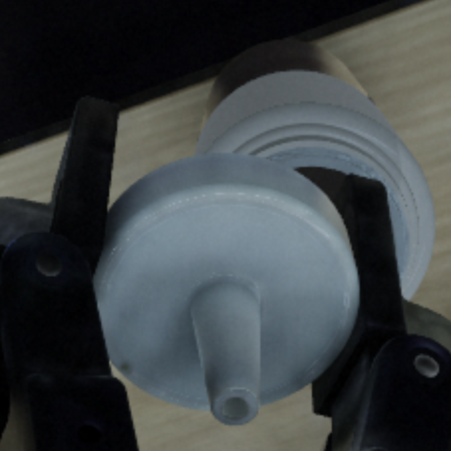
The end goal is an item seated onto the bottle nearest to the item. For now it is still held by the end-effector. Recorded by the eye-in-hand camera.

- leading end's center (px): (221, 267)
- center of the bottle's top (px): (310, 249)
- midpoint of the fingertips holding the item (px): (218, 172)
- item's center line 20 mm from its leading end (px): (229, 345)
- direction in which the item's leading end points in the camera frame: [-0.03, -0.45, 0.89]
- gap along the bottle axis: 29.6 mm
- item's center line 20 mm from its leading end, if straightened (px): (217, 309)
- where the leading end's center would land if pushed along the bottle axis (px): (225, 220)
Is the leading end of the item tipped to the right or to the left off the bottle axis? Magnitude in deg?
5° left
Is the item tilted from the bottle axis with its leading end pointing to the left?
yes
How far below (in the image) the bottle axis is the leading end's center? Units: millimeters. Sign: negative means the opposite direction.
-5.0
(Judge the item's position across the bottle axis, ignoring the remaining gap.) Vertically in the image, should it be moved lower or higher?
Lower
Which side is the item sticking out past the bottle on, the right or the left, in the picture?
left
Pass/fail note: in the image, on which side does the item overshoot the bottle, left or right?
Left
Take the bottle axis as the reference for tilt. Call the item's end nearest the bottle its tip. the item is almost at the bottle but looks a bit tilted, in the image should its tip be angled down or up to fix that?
its tip should be angled down.
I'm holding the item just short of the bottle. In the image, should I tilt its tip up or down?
Down
